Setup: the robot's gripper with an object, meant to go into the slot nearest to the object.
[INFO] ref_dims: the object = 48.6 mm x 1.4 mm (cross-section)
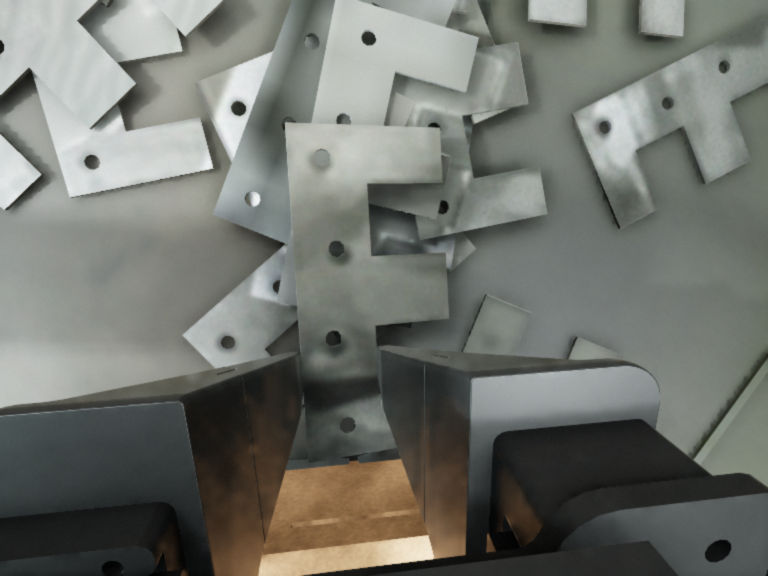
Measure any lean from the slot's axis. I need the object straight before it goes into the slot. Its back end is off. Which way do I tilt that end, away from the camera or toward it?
Toward the camera.

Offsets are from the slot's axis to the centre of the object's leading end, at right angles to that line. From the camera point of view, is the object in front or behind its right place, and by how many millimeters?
Behind, 6.7 mm

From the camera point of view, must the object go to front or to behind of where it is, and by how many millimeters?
To front, 6.7 mm

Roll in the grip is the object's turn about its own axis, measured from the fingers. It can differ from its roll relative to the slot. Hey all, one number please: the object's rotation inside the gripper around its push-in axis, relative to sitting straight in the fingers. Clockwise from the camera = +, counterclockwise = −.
-9.5°

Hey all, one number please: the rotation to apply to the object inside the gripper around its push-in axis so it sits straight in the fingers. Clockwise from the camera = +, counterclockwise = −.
9.5°

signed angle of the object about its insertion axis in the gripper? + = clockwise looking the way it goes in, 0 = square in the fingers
-9.5°

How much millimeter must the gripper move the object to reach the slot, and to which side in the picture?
4.7 mm to the left

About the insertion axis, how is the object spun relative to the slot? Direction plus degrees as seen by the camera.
CCW 9.2°
